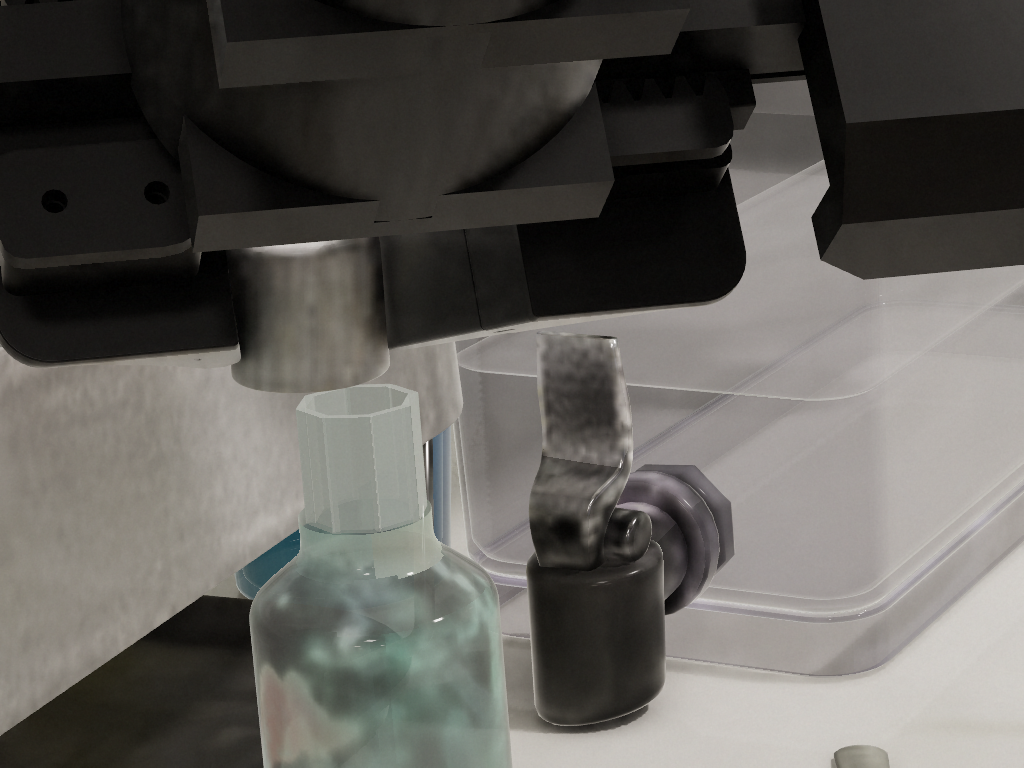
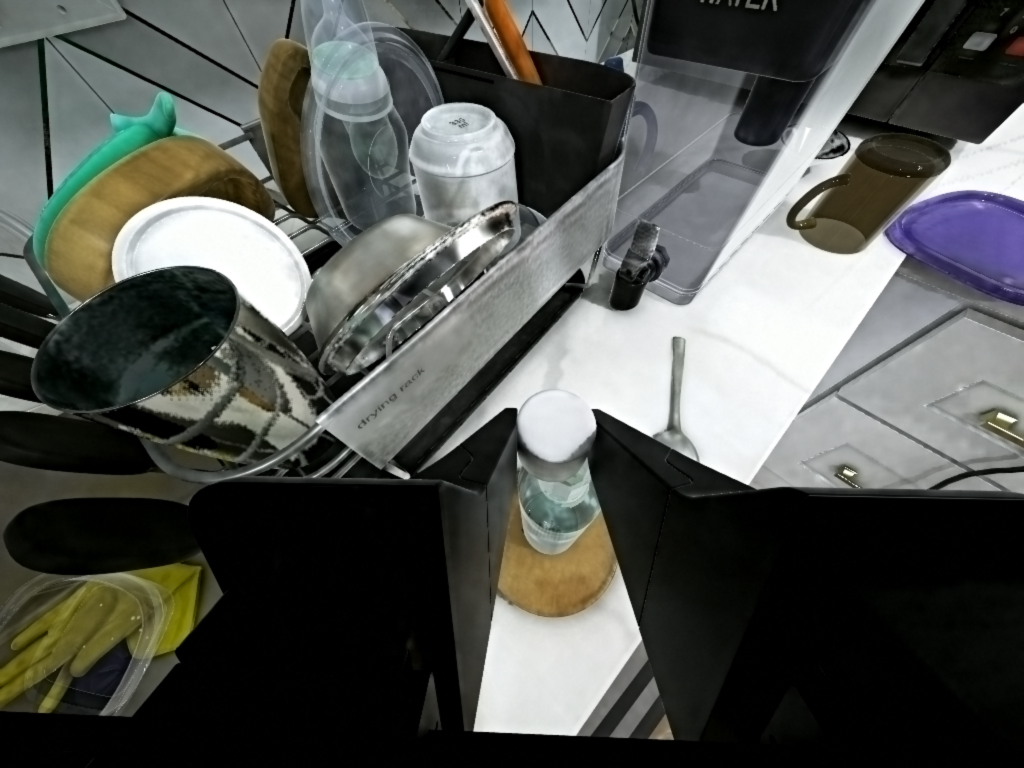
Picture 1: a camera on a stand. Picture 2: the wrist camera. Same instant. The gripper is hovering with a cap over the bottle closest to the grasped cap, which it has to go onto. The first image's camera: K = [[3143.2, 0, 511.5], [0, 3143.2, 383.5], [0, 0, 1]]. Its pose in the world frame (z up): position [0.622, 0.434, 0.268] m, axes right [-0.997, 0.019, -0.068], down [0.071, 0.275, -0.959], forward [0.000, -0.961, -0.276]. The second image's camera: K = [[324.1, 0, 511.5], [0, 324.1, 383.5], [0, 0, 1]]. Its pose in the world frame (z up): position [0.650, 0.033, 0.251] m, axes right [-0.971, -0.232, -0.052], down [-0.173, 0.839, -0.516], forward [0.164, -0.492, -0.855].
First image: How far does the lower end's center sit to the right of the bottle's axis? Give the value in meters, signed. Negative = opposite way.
-0.0063
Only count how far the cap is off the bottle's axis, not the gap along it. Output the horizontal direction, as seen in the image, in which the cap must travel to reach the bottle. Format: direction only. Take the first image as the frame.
right
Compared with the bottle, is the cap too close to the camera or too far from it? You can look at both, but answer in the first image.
Too far
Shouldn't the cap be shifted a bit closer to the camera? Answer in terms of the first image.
Yes
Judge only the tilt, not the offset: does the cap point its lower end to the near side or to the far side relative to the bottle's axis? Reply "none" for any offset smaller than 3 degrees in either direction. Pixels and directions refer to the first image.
none
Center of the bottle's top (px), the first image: (357, 400)
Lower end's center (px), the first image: (311, 370)
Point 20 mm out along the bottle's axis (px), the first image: (345, 266)
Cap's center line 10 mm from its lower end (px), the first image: (306, 304)
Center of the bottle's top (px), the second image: (568, 463)
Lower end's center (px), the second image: (551, 447)
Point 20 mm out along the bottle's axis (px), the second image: (575, 442)
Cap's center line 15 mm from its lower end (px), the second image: (554, 430)
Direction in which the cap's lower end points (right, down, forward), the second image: [0.04, 0.50, 0.86]
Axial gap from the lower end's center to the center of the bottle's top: 0.0042 m
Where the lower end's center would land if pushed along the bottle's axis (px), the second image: (550, 451)
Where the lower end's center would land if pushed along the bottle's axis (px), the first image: (313, 398)
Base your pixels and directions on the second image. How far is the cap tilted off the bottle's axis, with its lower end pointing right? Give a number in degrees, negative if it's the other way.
-1
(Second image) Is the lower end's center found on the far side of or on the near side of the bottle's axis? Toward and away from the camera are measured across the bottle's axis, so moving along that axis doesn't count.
Far side
